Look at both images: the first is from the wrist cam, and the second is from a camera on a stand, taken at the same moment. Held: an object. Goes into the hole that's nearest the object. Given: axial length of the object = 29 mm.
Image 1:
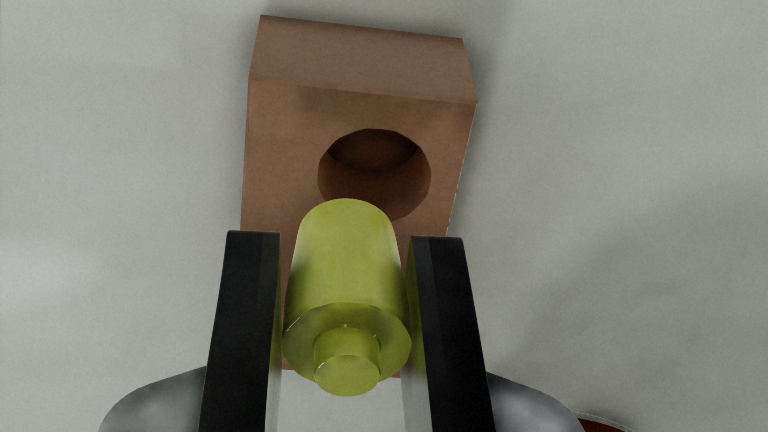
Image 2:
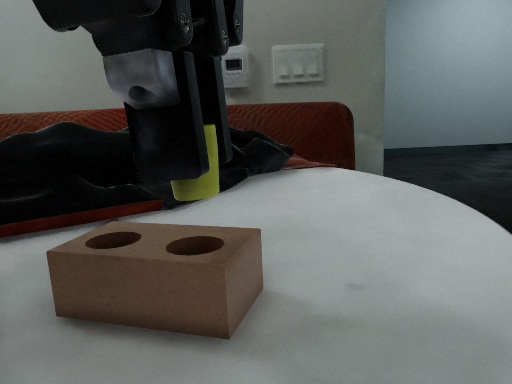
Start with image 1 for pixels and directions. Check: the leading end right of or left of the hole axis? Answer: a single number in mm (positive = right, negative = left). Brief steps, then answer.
Leading end at (345, 234), hole at (374, 178)
Gap along the axis ≈ 16.4 mm
Pushed straight in, it lands at (345, 176)
Its miss has a component of 28.2 px left
Scale that way ≈ 5.71 px/mm
Offset = 28.2 / 5.71 = 4.9 mm
=> -4.9

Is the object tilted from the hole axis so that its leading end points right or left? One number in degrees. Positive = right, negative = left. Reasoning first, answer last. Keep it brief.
Leading end at (345, 234)
20 mm back along its center line: (346, 327)
If it were straight, that would be at (345, 321)
The difference has a component of 0.6 px right
At about 7.09 px/mm, that's 0.6 / 7.09 = 0.1 mm
Its back end leans asin(0.1 / 20) = 0° that way
=> 0

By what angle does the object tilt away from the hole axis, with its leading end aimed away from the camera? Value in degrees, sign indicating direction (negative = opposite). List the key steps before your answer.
Leading end at (345, 234)
20 mm back along its center line: (346, 327)
If it were straight, that would be at (345, 321)
The difference has a component of 5.7 px farther from the camera
At about 5.14 px/mm, that's 5.7 / 5.14 = 1.1 mm
Its back end leans asin(1.1 / 20) = 3° that way, so its leading end points closer to the camera
=> -3
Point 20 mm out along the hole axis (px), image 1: (377, 250)
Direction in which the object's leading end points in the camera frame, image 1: [-0.04, -0.64, 0.77]
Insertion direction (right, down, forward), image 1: [-0.04, -0.60, 0.80]
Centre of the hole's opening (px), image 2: (195, 245)
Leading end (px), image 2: (197, 195)
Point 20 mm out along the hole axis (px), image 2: (190, 188)
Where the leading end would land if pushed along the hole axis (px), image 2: (200, 240)
